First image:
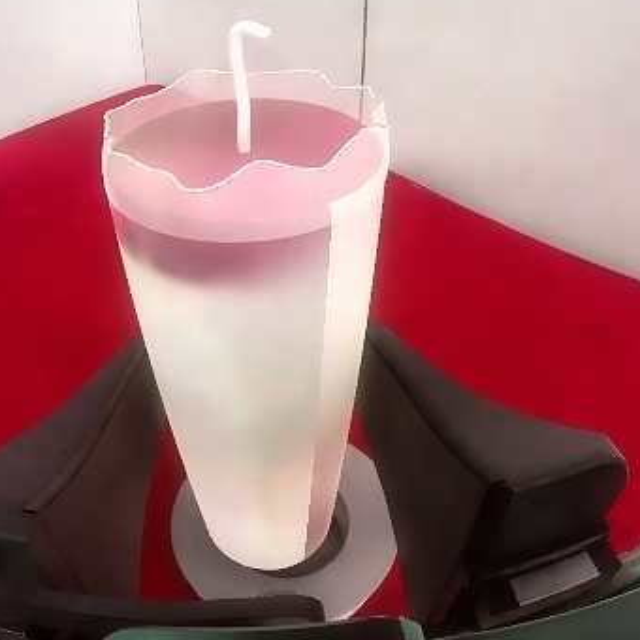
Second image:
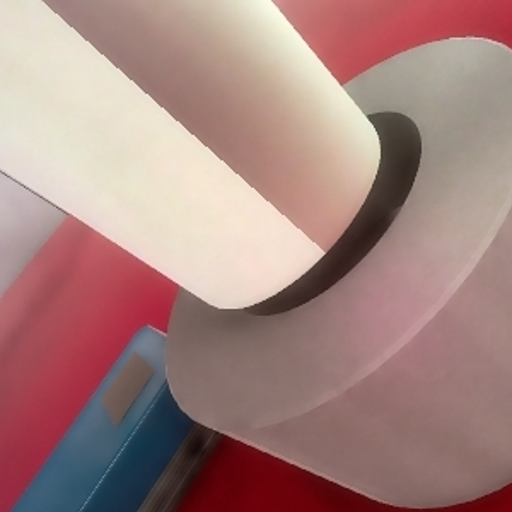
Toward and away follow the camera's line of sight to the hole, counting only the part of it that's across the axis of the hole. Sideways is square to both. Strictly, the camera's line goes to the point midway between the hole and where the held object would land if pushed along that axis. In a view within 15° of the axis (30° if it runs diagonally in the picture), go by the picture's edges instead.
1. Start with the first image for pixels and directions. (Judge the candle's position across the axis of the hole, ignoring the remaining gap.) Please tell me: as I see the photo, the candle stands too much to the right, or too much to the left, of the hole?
Too much to the left
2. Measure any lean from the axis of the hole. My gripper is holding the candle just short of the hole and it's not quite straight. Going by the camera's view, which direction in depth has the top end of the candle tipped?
Away from the camera
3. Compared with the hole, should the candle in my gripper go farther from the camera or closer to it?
It should go closer to the camera.
